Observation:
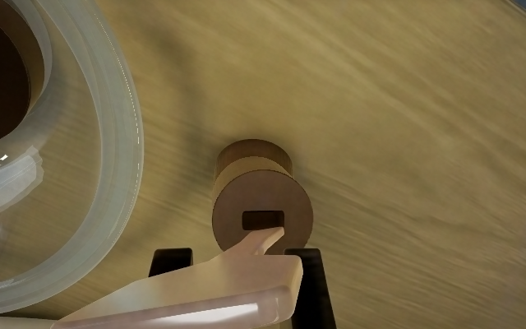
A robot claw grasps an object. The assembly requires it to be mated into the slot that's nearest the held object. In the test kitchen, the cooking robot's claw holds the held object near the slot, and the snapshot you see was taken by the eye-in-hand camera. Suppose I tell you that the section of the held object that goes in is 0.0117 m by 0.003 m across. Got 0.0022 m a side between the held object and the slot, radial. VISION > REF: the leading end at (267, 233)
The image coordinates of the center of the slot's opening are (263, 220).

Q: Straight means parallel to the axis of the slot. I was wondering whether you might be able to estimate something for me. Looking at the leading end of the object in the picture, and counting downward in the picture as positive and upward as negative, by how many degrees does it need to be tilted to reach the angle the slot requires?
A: -11°
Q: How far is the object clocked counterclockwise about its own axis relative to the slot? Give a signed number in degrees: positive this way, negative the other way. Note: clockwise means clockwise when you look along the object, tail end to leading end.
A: 9
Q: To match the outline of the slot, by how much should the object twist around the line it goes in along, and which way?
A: Clockwise, 9°.
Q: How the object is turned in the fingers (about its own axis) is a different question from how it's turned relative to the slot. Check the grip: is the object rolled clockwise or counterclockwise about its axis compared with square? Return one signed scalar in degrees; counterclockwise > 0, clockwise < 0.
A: 10
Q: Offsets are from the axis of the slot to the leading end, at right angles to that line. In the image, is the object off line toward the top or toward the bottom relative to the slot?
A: Toward the bottom
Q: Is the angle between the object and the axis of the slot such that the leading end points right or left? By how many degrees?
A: Right, 9 degrees
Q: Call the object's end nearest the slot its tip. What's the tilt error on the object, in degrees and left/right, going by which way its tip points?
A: 9° right
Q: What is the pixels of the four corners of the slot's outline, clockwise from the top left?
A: (241, 211), (284, 210), (284, 229), (241, 230)
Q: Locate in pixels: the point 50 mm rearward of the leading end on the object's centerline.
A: (256, 243)
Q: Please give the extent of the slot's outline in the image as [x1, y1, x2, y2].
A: [241, 210, 284, 230]
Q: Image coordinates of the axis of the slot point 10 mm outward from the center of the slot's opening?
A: (265, 226)
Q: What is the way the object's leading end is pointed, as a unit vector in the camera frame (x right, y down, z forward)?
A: [0.07, 0.07, 1.00]
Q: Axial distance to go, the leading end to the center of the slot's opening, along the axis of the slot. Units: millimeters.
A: Can't tell exactly when looking along the axis: probably 0 to 22 mm. A side view would settle it.
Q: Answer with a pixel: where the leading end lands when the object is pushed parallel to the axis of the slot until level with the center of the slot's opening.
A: (263, 222)
